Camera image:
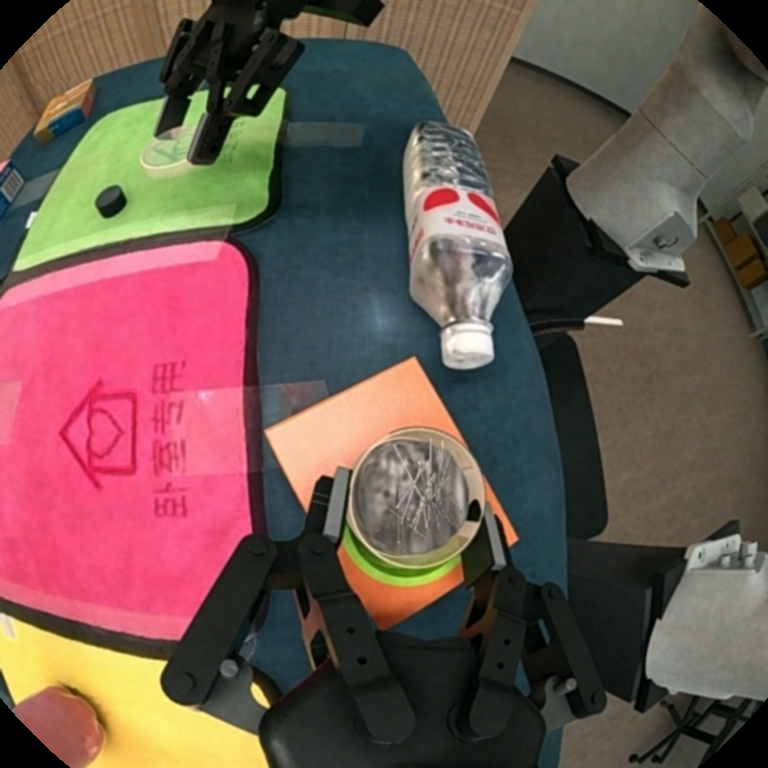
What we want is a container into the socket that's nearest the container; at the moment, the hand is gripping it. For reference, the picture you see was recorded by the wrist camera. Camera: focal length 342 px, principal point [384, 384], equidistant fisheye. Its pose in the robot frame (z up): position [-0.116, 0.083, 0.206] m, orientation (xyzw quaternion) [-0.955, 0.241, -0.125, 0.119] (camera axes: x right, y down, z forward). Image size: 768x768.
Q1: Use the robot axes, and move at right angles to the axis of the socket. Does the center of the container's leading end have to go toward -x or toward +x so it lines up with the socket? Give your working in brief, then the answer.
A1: Move to the right ≈ 4.5 mm, along [0.87, -0.50, 0.00]
Move toward the bottom of the picture ≈ 10.1 mm, along [-0.50, -0.87, 0.00]
x: 4.5 × 0.87 + 10.1 × -0.5 = -1.1 mm
Answer: -x

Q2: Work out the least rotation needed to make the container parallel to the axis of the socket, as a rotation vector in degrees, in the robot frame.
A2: [0, -2, 0]

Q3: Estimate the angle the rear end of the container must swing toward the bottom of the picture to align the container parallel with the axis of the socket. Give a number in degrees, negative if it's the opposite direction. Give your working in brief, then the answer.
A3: Leading end at [404, 497]
30 mm back along its center line: [425, 498]
If it were straight, that would be at [423, 499]
The difference has a component of 1.4 px toward the top of the picture
At about 2.54 px/mm, that's 1.4 / 2.54 = 0.6 mm
Its rear end leans asin(0.6 / 30) = 1° that way, so its leading end points toward the bottom of the picture
Answer: +1

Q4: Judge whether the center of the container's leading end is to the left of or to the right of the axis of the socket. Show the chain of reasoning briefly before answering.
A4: Leading end at [404, 497], socket at [411, 517]
Gap along the axis ≈ 4.7 mm
Pushed straight in, it lands at [402, 497]
Its miss has a component of 9.1 px to the left
Scale that way ≈ 2.01 px/mm
Offset = 9.1 / 2.01 = 4.5 mm
Answer: left

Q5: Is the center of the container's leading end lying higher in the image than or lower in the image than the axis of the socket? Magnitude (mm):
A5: 10.1 mm higher

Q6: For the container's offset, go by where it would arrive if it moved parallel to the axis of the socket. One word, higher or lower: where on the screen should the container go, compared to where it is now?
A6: lower

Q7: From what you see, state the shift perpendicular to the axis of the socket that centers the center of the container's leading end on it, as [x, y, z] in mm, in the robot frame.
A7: [-1.1, -11.0, 0.0]

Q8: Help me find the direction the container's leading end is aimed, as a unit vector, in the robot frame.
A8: [-0.04, 0.00, -1.00]

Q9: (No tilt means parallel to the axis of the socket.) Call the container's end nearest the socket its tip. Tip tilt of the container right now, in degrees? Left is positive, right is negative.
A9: +2°
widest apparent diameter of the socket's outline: 124 px
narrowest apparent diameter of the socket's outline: 119 px
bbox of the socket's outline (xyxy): [348, 455, 469, 577]
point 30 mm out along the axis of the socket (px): [431, 523]
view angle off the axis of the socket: 16°
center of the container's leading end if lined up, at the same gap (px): [414, 518]
